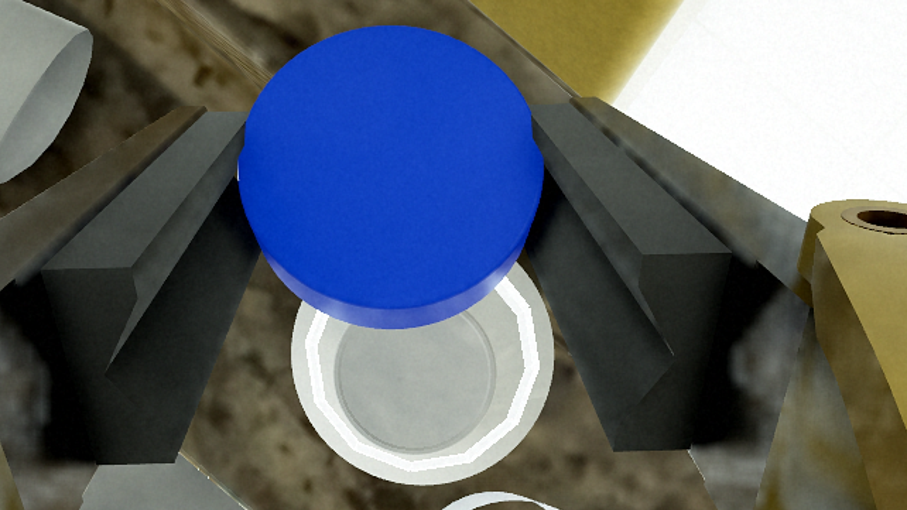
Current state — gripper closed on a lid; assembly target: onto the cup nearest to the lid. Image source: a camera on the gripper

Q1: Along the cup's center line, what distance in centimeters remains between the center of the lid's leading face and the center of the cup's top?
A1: Hard to tell when looking along the axis: probably 0.00 to 0.90 cm. A look from the side would settle it.
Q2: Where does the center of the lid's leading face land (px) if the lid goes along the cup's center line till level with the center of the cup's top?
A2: (392, 203)
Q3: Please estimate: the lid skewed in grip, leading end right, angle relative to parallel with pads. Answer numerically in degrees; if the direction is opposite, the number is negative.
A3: 0
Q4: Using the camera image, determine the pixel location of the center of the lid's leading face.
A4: (391, 192)
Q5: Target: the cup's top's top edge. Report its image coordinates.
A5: (422, 237)
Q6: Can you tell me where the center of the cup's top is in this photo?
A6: (422, 354)
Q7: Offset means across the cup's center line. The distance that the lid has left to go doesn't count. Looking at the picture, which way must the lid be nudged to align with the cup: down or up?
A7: Down
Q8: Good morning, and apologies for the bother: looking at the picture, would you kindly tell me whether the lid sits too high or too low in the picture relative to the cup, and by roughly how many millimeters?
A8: Too high, by 25.5 mm
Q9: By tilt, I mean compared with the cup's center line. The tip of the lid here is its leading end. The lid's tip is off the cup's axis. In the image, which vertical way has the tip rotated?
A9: Down
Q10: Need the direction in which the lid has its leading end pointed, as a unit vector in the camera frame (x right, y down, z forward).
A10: [-0.01, 0.18, 0.98]
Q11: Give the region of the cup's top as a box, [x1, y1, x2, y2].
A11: [307, 239, 537, 470]
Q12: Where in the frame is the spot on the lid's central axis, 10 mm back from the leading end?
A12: (390, 161)
